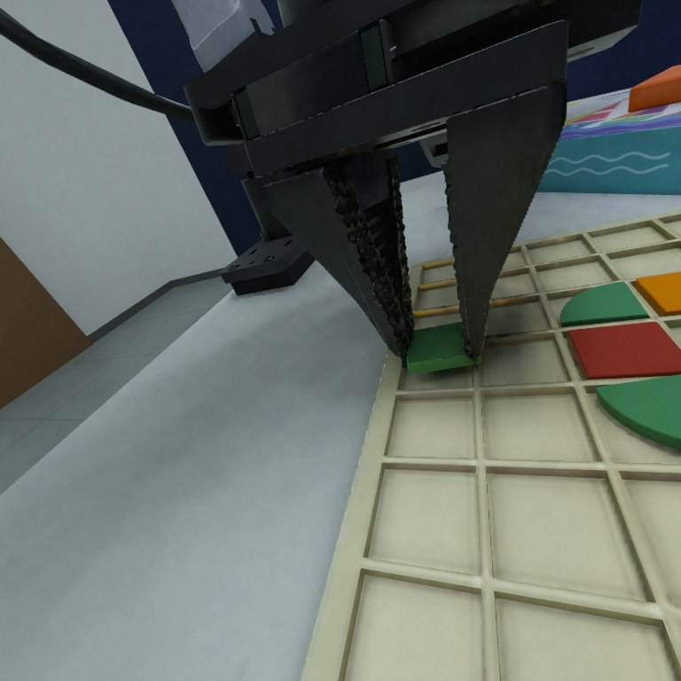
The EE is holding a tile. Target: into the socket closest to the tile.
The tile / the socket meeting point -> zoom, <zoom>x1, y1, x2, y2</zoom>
<zoom>370, 280, 510, 420</zoom>
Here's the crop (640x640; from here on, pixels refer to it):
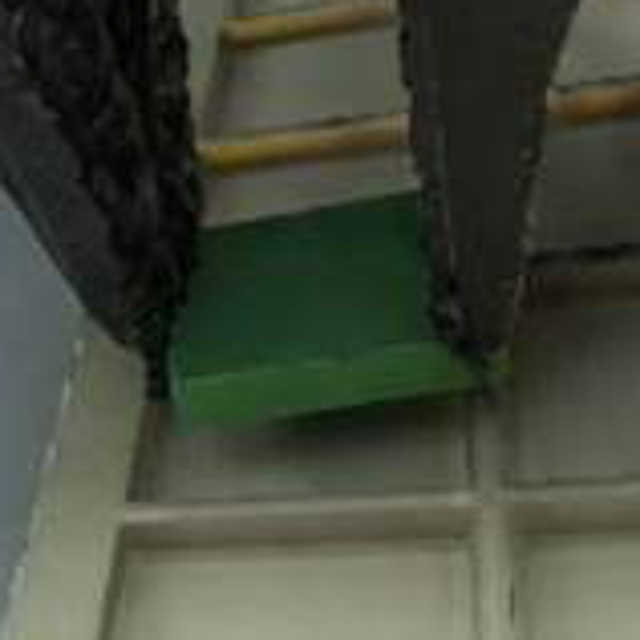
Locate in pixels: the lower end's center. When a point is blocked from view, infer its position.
[316, 325]
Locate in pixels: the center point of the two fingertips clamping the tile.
[317, 333]
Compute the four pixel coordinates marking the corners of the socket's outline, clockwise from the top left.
[161, 306], [460, 276], [472, 486], [122, 503]
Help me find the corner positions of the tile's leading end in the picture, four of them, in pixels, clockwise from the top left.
[158, 279], [435, 230], [510, 381], [180, 433]
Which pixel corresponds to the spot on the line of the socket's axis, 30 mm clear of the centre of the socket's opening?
[231, 90]
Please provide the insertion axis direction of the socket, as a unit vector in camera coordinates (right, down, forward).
[0.32, 0.80, 0.50]
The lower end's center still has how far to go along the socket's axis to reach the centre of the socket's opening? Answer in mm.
4 mm
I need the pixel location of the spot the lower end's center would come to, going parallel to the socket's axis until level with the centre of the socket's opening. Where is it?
[323, 357]
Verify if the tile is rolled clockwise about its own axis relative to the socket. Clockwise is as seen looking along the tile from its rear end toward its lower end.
no
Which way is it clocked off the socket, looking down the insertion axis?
Counterclockwise
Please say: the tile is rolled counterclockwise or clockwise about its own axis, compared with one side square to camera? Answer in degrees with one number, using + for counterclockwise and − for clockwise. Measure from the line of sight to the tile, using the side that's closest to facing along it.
5
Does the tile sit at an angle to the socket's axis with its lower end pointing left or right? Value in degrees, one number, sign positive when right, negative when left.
-3
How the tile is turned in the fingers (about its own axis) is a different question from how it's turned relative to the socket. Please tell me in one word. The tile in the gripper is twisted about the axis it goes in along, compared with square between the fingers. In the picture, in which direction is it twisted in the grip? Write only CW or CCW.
CCW
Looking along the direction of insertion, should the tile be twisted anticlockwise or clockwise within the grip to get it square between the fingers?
clockwise
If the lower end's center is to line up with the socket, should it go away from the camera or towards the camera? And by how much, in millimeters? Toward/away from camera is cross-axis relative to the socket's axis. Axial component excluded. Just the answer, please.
towards, 3 mm
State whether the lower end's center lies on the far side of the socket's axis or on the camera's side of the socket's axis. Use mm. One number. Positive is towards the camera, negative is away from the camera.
-3
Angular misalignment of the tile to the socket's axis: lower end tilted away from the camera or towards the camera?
towards
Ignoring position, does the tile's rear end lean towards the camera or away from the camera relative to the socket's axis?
away
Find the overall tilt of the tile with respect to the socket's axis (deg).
5°
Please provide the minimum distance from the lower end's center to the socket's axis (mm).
4 mm
